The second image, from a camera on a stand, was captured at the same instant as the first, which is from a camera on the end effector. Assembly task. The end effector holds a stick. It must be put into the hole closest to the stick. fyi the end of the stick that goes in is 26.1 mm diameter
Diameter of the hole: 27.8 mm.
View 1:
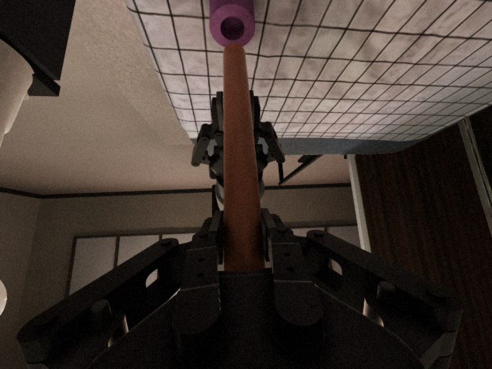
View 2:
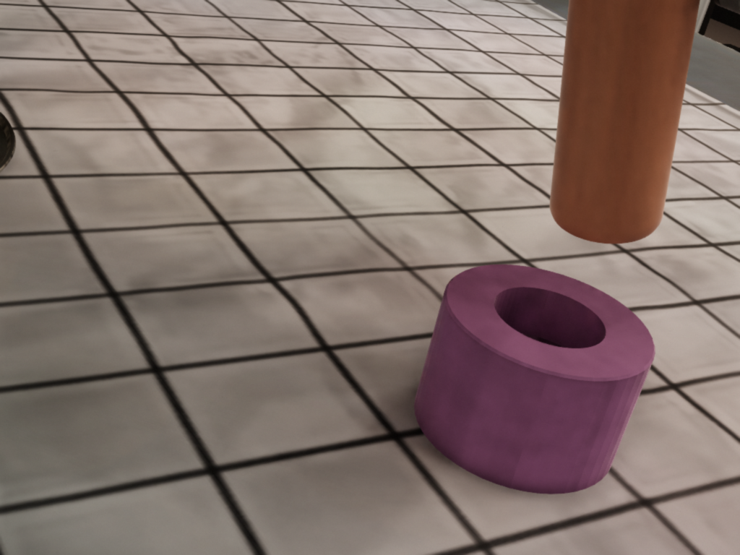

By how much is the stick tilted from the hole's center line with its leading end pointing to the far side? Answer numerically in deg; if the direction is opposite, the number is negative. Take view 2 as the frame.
+11.8
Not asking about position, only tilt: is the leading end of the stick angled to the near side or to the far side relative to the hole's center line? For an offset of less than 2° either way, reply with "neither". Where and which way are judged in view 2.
far side
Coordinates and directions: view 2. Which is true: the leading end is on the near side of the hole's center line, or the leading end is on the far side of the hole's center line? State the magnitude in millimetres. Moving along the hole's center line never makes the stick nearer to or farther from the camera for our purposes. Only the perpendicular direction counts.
7.3 mm to the far side
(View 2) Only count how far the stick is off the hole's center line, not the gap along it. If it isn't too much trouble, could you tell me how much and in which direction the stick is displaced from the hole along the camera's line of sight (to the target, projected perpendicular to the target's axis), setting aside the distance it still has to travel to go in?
7.3 mm away from the camera
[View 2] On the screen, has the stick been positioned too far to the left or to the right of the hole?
It has been positioned too far to the right.
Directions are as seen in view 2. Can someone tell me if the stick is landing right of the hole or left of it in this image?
It's landing right of it.
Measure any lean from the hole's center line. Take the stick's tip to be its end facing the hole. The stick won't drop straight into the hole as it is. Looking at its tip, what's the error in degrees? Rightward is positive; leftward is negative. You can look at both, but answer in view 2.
+9.3°
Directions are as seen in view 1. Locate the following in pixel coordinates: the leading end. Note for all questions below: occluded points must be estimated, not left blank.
[234, 54]
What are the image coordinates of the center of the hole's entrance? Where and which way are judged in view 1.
[232, 29]
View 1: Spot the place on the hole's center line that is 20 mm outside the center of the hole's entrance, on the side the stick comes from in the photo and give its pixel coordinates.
[233, 43]
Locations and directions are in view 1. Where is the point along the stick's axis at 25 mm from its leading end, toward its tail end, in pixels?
[234, 67]
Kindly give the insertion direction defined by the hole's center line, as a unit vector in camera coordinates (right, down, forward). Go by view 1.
[-0.04, -0.97, 0.23]
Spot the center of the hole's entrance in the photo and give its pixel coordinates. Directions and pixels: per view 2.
[549, 316]
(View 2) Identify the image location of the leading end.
[604, 216]
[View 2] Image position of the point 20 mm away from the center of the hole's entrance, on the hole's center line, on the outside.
[574, 243]
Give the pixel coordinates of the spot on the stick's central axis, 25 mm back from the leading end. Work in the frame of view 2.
[618, 120]
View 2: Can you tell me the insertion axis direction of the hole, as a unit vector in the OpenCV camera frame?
[-0.20, 0.87, 0.46]
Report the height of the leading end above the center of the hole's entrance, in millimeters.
25.9
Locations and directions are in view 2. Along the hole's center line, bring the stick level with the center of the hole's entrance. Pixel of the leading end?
[572, 309]
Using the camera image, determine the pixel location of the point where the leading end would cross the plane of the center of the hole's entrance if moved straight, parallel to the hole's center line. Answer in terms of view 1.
[233, 36]
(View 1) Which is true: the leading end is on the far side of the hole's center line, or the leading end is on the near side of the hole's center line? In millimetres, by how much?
8.6 mm to the far side
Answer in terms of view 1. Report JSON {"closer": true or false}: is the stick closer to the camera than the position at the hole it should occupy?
{"closer": false}
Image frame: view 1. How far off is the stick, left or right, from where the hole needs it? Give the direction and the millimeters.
0.8 mm right
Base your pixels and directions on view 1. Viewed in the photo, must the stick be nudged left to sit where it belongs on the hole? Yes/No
Yes
